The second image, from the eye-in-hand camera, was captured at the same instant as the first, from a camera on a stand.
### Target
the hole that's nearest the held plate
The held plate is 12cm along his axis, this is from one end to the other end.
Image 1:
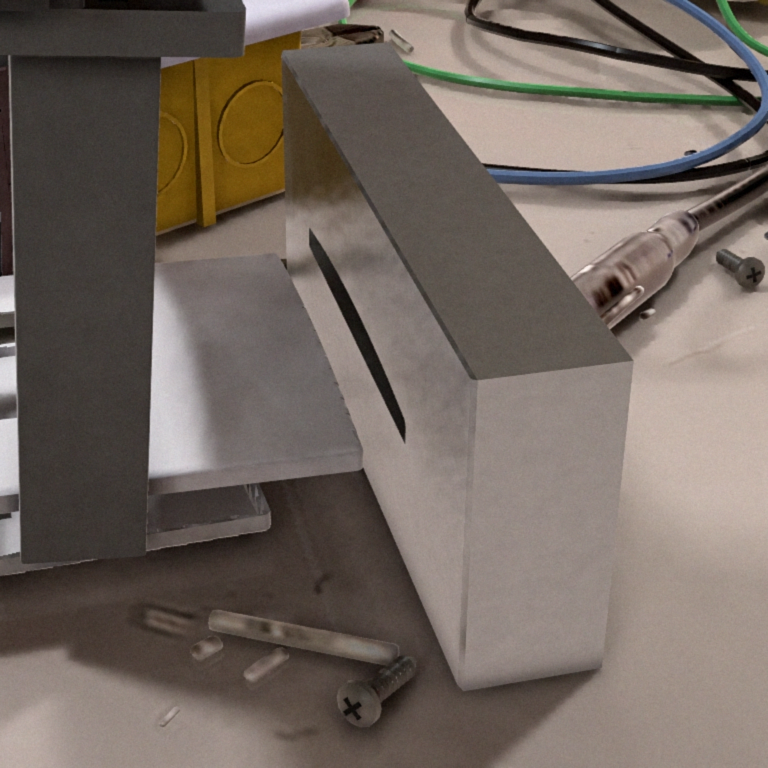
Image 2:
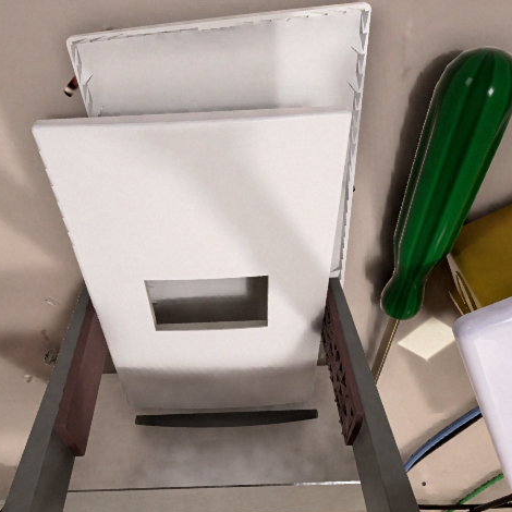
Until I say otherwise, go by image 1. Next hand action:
Move the held plate 4 mm up in the image. Then push it straight in.
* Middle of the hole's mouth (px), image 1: (352, 317)
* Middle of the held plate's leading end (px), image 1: (316, 343)
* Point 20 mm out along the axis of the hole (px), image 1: (251, 329)
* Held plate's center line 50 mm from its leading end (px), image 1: (55, 369)
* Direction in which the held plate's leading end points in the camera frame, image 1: [0.97, -0.10, 0.22]
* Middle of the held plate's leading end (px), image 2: (220, 402)
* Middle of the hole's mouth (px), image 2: (226, 419)
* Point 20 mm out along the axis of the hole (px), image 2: (223, 391)
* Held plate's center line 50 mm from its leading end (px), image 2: (211, 320)
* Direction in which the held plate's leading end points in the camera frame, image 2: [0.04, 0.73, 0.68]
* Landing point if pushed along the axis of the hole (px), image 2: (221, 413)
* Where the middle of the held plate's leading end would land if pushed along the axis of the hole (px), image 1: (354, 338)
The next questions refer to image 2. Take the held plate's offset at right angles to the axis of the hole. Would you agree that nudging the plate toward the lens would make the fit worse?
No
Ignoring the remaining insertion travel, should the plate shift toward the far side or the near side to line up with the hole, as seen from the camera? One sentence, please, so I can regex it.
It should shift toward the near side.
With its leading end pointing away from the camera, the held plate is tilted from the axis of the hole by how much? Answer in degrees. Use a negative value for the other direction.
1
